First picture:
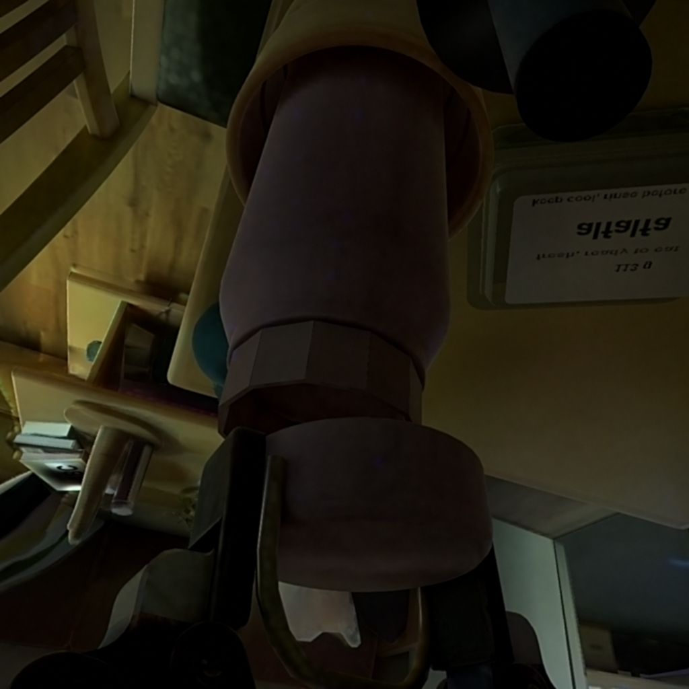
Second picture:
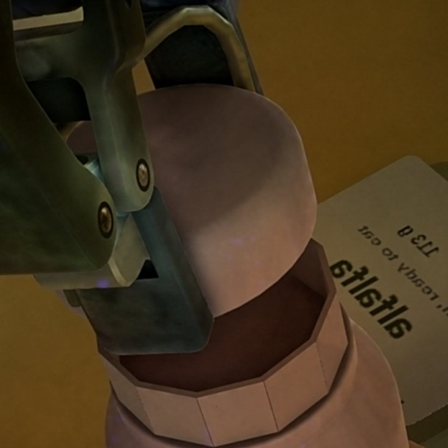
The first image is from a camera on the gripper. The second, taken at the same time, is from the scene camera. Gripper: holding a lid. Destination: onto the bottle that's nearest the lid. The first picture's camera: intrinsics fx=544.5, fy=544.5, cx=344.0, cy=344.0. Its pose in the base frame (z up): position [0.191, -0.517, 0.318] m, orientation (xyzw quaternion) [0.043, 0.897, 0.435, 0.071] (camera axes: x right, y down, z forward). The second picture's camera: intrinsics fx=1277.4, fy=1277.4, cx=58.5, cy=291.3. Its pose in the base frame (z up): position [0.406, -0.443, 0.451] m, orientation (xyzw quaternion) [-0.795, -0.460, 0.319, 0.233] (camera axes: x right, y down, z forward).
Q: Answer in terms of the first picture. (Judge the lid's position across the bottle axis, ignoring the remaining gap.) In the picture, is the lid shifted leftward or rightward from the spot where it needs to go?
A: It's shifted rightward.
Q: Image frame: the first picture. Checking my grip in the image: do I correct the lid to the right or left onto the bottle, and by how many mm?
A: Left, 11.5 mm
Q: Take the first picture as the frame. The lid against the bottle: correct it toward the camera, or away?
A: away
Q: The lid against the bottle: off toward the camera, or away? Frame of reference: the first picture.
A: toward the camera
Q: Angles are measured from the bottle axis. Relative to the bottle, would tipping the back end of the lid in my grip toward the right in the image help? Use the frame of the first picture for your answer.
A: No
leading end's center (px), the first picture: (359, 478)
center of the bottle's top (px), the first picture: (317, 437)
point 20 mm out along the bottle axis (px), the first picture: (307, 512)
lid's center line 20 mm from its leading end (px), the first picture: (359, 562)
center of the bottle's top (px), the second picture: (210, 298)
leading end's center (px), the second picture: (179, 232)
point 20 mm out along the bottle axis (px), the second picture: (189, 234)
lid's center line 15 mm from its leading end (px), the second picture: (160, 179)
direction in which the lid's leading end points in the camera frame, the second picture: [0.32, 0.71, 0.63]
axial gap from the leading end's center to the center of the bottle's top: 10.6 mm
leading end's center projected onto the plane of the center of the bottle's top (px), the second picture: (190, 265)
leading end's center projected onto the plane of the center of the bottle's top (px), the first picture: (362, 439)
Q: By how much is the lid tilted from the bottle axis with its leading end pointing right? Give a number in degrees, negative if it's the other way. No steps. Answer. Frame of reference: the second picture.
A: 1
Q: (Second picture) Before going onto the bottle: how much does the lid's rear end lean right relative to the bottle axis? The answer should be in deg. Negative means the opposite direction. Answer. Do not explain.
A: -1
